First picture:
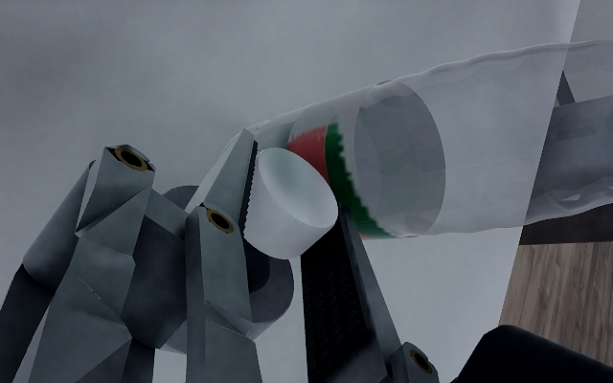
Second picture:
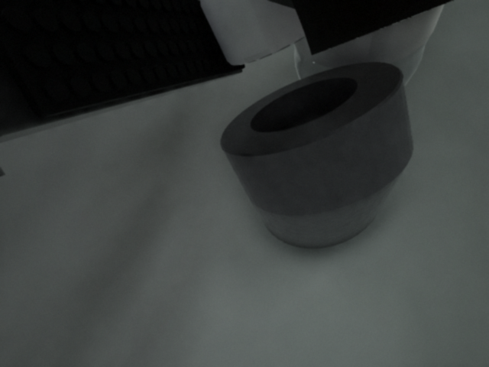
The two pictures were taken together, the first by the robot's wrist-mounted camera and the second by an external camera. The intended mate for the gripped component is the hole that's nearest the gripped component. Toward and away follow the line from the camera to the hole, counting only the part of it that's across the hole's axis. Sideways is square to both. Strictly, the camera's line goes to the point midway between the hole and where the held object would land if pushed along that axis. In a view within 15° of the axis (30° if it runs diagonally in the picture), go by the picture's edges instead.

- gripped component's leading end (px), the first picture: [265, 219]
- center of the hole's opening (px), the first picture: [228, 249]
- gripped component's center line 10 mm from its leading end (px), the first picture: [283, 201]
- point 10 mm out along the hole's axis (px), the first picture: [245, 232]
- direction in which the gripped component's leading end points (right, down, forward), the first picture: [-0.63, 0.60, 0.49]
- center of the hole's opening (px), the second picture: [300, 103]
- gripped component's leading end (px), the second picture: [280, 39]
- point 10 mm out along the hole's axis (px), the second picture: [290, 74]
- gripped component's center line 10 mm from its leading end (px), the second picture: [267, 2]
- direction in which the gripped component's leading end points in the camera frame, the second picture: [0.43, 0.75, 0.51]
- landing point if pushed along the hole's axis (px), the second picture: [303, 105]
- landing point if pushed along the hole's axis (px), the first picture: [230, 255]
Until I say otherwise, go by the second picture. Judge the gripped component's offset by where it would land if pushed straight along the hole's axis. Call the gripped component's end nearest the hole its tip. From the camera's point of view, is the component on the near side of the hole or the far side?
The near side.
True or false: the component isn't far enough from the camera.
True
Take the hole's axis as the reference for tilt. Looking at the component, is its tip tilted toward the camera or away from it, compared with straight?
away
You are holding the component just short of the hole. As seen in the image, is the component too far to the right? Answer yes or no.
Yes
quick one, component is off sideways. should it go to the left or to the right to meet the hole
to the left
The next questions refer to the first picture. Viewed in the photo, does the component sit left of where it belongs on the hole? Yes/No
No
